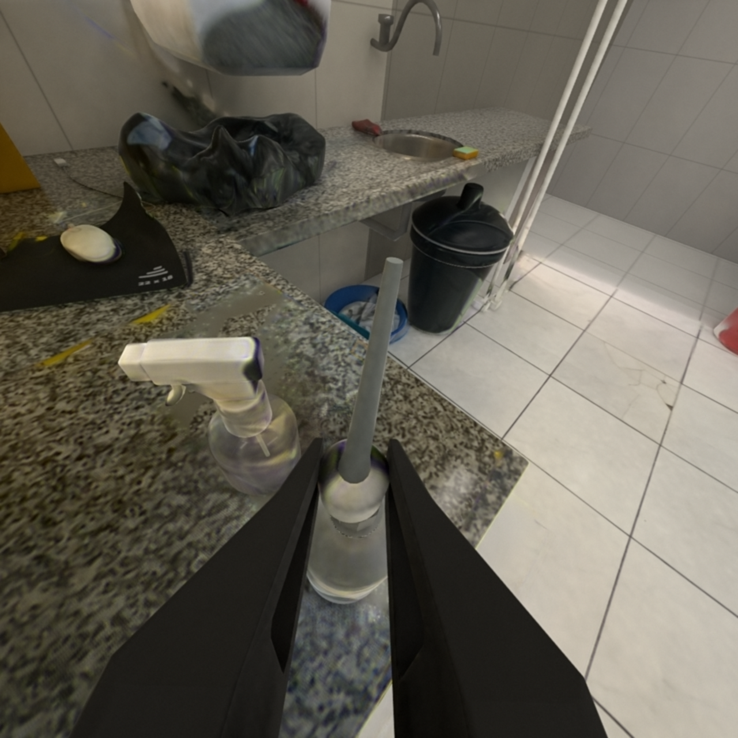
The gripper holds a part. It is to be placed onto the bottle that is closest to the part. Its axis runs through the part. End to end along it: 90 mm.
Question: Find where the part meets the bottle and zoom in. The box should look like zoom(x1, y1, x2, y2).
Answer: zoom(250, 350, 480, 580)
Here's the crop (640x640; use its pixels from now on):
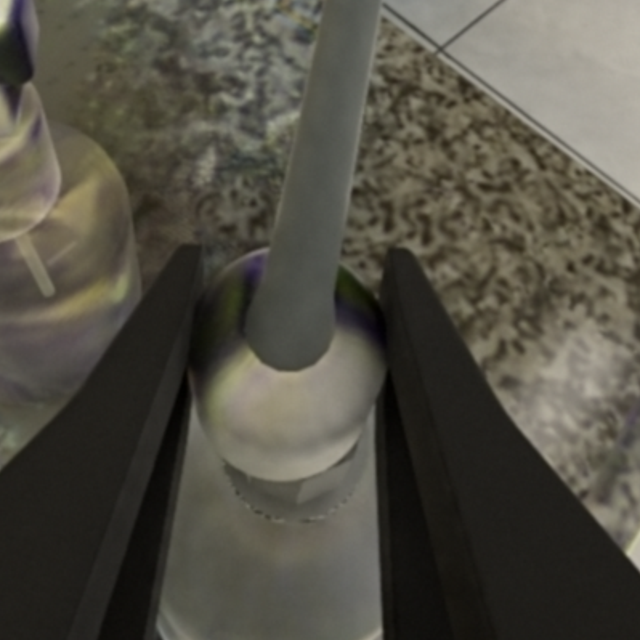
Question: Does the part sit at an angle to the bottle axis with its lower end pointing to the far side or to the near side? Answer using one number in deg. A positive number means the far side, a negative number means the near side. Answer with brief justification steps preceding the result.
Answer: If it were straight, the part would be seen about 20° from end-on
It's seen about 15° from end-on
Its rear end leans 20 - 15 = 5° to the near side, so its lower end points to the far side
Final answer: 5
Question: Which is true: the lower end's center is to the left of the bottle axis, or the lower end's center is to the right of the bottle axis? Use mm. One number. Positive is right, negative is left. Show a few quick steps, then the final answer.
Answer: Lower end at (283, 382), bottle at (303, 406)
Gap along the axis ≈ 9.7 mm
Pushed straight on, it lands at (279, 405)
Its miss has a component of 23.1 px left
Scale that way ≈ 6.72 px/mm
Offset = 23.1 / 6.72 = 3.4 mm
Final answer: -3.4
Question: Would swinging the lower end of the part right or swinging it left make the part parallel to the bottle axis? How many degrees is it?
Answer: Left, 1°
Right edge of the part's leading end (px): (371, 402)
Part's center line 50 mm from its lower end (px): (301, 230)
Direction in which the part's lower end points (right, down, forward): [-0.08, 0.59, 0.80]
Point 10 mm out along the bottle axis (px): (308, 383)
